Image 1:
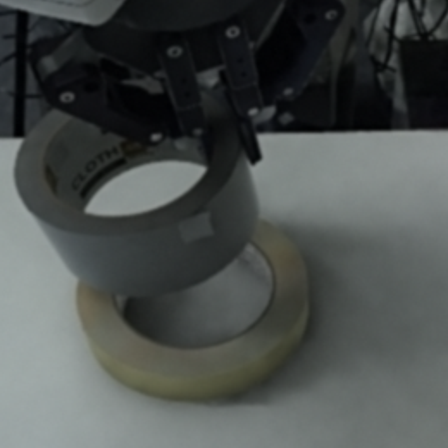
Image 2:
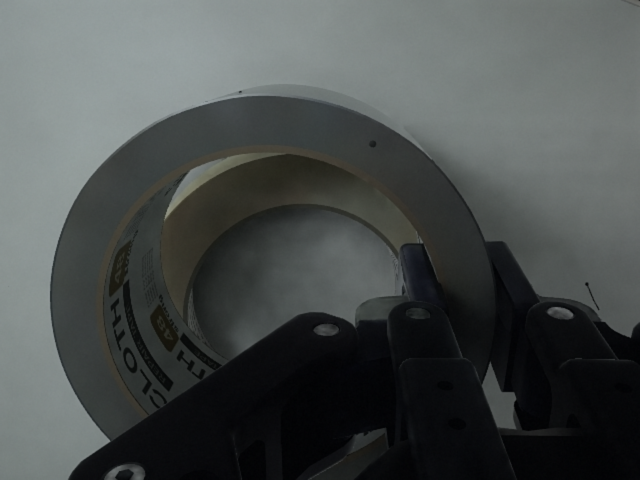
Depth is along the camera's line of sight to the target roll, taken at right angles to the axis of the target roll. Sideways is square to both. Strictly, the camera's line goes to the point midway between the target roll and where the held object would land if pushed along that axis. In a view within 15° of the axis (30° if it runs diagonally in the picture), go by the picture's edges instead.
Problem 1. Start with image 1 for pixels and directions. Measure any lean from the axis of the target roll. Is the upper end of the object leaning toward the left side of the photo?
Yes

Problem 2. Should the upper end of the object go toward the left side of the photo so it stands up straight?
No

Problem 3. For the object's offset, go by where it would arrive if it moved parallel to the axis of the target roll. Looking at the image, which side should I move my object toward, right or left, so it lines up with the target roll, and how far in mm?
Right, 11.5 mm

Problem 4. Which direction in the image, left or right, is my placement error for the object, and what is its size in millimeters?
Left, 11.5 mm

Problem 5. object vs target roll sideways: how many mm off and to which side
11.5 mm, left

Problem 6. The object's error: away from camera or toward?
Away from the camera.

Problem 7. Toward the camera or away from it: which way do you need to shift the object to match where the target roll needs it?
Toward

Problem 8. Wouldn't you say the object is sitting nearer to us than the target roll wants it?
No
